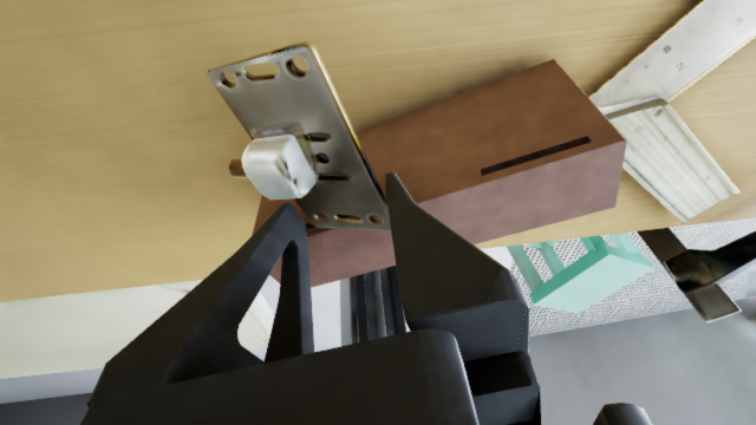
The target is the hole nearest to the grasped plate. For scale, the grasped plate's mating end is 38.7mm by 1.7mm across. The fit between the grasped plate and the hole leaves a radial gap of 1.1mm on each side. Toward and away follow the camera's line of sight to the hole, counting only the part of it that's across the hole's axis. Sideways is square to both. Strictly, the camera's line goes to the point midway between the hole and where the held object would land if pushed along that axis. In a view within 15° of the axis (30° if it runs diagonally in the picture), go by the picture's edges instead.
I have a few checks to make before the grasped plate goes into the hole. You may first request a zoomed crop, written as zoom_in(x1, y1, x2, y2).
zoom_in(120, 0, 520, 400)
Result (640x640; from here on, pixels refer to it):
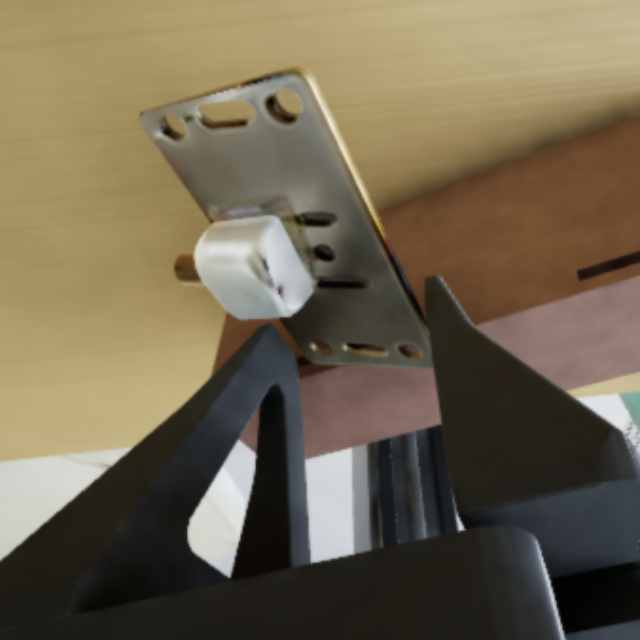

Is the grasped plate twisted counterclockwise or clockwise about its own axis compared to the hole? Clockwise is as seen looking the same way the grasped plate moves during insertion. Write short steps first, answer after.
Across its leading end, its midline runs from (314, 362) to (440, 369)
Matched to the hole, that would run from (308, 382) to (443, 348)
So it's rolled about 21° clockwise
Answer: clockwise

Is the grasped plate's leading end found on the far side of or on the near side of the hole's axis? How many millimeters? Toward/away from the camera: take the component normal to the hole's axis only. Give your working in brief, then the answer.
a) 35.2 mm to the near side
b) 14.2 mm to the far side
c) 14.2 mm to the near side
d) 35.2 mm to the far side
Leading end at (374, 366), hole at (362, 342)
Gap along the axis ≈ 4.1 mm
Pushed straight in, it lands at (380, 375)
Its miss has a component of 37.0 px to the near side
Scale that way ≈ 2.61 px/mm
Offset = 37.0 / 2.61 = 14.2 mm
Answer: c

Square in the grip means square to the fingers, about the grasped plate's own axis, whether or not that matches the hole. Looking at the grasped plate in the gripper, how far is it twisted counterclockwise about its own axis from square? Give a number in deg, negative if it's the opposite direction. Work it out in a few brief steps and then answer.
Across its leading end, its midline runs from (314, 362) to (440, 369)
Square in the fingers, that would run from (308, 384) to (442, 346)
So it's rolled about 23° clockwise
Answer: -23

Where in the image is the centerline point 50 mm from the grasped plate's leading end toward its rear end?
(281, 203)

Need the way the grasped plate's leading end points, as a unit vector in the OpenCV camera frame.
[0.30, 0.65, 0.70]

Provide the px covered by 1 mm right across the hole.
3.7
